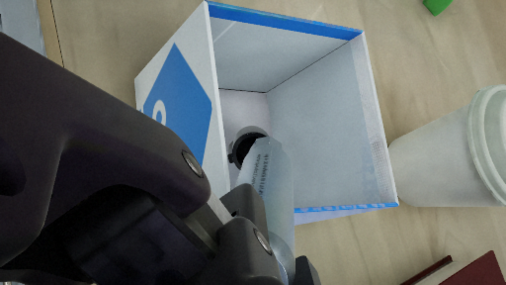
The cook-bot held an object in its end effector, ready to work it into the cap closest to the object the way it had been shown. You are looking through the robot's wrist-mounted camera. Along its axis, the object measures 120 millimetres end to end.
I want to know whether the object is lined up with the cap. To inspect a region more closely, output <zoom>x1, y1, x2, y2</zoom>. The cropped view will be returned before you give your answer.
<zoom>210, 90, 320, 200</zoom>
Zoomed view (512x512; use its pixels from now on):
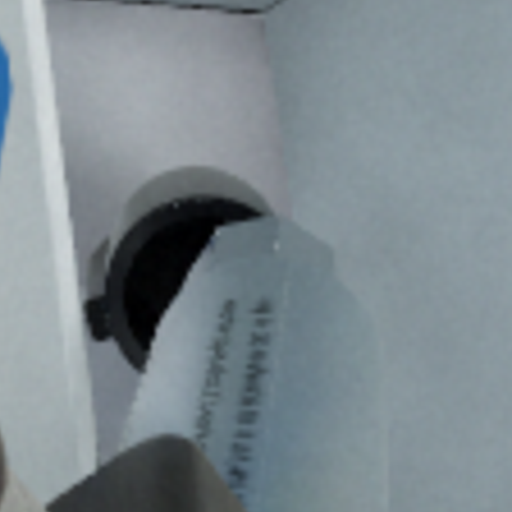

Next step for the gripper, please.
Tilt the object's tail end 6° right and 5° up in the image, pivoting on its leading end. Shift the object 6 mm left and 4 mm down in the image. Then push it straight in.

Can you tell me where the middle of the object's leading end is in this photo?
x=265, y=292

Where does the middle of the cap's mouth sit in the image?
x=204, y=297

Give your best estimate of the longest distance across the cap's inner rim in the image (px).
162

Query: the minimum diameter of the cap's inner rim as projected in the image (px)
158

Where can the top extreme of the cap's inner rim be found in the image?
x=204, y=215

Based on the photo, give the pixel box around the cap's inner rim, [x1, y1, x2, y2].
[123, 216, 284, 376]

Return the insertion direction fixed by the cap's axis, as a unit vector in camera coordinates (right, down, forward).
[-0.03, -0.16, 0.99]

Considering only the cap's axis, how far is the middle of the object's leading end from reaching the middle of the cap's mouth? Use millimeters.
Can't tell exactly when looking along the axis: roughly 2 to 28 mm. A side view would settle it.

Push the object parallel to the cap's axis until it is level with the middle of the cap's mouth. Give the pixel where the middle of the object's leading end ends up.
x=254, y=260

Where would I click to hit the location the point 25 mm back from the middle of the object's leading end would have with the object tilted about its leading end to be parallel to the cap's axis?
x=282, y=342
